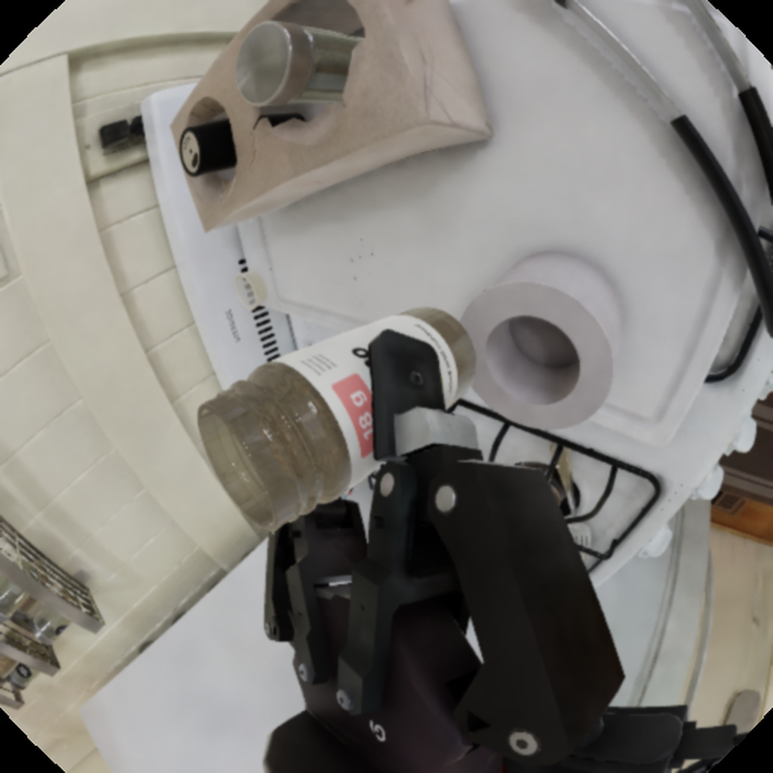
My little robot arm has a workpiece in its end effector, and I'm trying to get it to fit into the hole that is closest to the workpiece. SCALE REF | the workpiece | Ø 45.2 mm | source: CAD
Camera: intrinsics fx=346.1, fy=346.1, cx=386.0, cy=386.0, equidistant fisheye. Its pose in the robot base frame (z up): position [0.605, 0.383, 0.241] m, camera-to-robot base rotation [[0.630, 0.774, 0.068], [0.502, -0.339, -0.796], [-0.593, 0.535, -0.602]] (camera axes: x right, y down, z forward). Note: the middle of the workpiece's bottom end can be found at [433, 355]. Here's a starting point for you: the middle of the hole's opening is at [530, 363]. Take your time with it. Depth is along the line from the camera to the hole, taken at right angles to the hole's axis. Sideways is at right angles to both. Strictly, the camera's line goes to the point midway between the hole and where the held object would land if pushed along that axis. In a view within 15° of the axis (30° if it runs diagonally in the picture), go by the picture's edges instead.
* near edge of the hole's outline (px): [561, 330]
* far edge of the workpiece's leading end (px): [411, 385]
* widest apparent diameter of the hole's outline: 100 px
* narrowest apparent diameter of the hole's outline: 83 px
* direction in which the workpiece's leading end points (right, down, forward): [0.61, -0.36, 0.70]
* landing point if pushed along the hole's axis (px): [459, 330]
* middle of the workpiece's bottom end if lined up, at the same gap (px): [512, 393]
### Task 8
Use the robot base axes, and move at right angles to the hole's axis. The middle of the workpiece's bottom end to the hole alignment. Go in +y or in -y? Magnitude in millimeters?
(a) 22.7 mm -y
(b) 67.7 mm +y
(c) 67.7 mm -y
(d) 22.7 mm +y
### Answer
d
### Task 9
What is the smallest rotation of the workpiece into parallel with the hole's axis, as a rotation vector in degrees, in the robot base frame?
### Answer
[8, 9, 0]
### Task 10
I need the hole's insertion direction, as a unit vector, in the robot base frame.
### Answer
[0.00, 0.00, -1.00]
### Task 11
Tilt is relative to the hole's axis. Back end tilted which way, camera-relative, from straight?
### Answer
Toward the camera.
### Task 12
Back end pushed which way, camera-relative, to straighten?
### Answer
Away from the camera.
